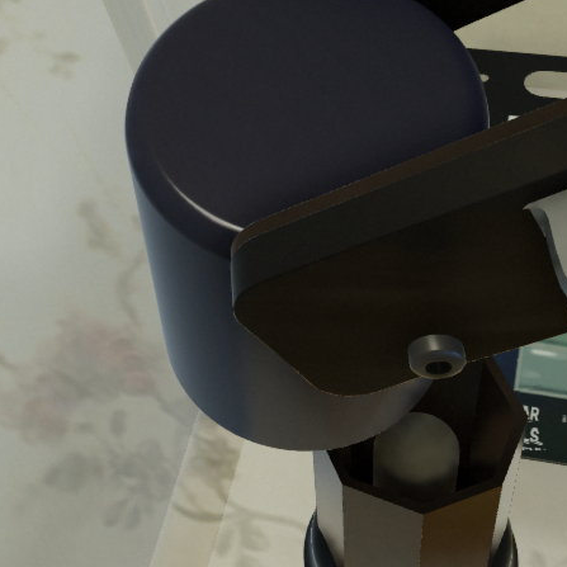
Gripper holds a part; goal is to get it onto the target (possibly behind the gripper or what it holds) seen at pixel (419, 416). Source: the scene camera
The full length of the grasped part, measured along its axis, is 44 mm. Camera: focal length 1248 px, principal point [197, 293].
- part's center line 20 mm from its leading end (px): [304, 235]
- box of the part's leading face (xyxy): [164, 201, 446, 452]
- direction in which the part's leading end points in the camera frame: [0.07, 0.48, 0.88]
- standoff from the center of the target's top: 22 mm
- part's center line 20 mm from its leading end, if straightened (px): [296, 216]
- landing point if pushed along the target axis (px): [310, 412]

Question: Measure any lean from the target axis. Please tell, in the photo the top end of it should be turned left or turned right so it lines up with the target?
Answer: left

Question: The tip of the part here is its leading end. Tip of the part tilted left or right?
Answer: Left

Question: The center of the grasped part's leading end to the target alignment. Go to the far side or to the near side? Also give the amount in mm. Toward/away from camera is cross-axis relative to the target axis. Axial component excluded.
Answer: 1 mm to the near side

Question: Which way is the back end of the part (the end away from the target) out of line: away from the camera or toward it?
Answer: Toward it
